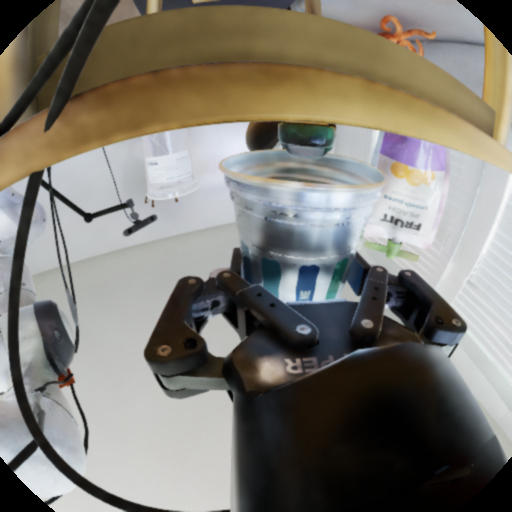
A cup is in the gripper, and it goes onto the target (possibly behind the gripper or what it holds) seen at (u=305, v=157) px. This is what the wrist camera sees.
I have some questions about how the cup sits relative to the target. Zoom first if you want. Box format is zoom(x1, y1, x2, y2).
zoom(180, 40, 410, 270)
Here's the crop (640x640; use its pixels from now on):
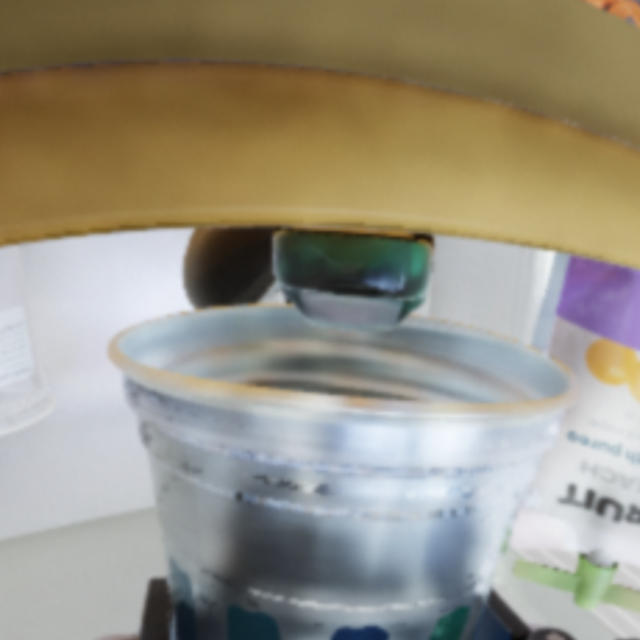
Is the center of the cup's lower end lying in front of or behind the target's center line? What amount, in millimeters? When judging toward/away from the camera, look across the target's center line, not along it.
Unclear from this view: somewhere between 0.0 mm and 13.0 mm behind. A closer look or another angle would help.
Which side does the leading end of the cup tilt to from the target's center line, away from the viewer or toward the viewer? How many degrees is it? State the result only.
away, 1°
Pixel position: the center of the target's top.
(350, 327)
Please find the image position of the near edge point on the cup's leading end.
(342, 398)
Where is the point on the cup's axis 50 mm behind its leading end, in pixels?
(329, 545)
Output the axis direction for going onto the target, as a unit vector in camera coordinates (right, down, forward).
[-0.03, -0.80, -0.59]
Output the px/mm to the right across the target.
5.0
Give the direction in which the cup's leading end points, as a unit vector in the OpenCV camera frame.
[-0.01, -0.82, -0.58]
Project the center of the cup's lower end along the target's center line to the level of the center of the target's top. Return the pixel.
(346, 325)
